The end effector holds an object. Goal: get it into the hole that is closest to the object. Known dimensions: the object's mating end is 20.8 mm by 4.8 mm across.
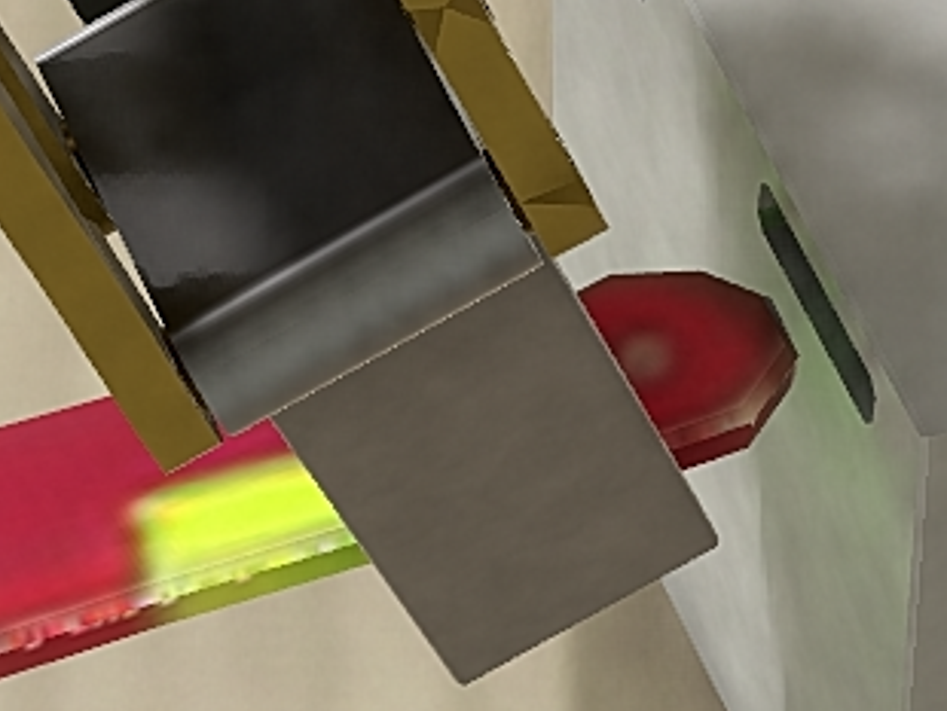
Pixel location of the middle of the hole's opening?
(815, 302)
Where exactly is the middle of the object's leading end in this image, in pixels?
(785, 333)
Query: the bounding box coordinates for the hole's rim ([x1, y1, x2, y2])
[757, 183, 875, 423]
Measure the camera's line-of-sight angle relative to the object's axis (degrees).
72.3
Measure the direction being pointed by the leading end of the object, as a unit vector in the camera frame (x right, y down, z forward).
[0.93, -0.26, 0.24]
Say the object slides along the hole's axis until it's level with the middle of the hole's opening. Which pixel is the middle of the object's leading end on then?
(826, 320)
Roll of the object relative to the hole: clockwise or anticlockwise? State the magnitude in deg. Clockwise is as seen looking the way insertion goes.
10.6 deg anticlockwise
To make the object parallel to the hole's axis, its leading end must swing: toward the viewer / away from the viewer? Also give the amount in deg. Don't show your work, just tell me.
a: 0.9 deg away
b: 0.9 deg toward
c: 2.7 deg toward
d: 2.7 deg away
c
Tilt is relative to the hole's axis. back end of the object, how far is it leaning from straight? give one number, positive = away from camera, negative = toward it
-2.7°
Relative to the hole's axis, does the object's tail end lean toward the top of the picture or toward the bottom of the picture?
up
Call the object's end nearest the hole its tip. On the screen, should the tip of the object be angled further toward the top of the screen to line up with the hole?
Yes
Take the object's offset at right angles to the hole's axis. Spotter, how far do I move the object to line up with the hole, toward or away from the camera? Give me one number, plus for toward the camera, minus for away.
-1.5 mm
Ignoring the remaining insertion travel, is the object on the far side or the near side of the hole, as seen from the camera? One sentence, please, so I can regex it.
It is on the near side.
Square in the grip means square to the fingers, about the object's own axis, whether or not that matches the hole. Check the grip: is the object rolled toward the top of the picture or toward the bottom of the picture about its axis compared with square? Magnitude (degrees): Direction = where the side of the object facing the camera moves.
9.9 deg up
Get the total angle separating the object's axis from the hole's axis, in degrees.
3.2
